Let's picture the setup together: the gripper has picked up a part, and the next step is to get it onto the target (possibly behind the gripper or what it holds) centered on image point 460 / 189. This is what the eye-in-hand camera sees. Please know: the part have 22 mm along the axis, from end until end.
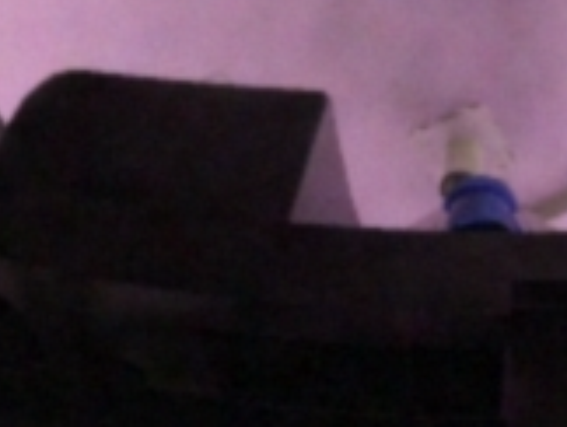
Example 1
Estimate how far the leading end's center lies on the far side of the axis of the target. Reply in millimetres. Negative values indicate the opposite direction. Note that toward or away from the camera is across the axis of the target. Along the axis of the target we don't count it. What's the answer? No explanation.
1.6
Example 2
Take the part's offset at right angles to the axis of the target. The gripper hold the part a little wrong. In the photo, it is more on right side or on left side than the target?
Right side
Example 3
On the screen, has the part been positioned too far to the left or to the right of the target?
It has been positioned too far to the right.
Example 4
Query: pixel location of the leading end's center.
(479, 205)
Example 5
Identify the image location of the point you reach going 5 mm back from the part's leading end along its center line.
(479, 219)
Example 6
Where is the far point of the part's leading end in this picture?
(478, 235)
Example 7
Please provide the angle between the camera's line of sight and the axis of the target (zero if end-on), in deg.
33 deg
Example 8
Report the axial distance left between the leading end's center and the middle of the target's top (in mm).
3.0 mm
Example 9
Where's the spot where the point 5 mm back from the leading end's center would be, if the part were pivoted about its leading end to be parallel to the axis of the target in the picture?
(479, 219)
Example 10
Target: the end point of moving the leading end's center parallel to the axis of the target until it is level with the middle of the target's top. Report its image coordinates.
(480, 197)
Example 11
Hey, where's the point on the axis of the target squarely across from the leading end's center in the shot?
(459, 197)
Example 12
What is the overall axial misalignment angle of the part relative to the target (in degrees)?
1 deg
